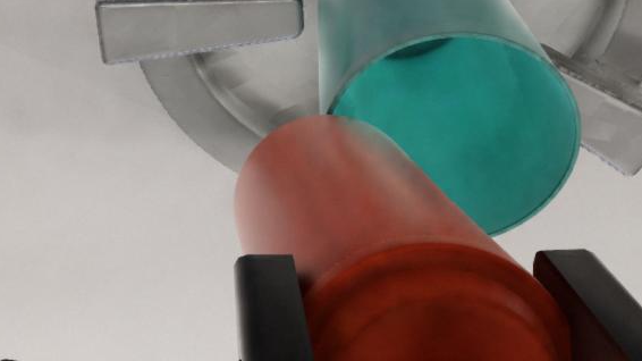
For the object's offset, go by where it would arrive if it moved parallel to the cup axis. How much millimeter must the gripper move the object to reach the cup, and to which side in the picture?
24.3 mm to the right
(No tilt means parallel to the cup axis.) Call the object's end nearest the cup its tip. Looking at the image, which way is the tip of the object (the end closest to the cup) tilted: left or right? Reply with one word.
left
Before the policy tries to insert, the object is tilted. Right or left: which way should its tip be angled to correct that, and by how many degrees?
Right, 7.9 degrees
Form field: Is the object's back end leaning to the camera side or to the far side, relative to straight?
The back end leans 20.2° to the camera side.
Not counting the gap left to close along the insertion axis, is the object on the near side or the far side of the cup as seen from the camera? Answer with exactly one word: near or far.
far
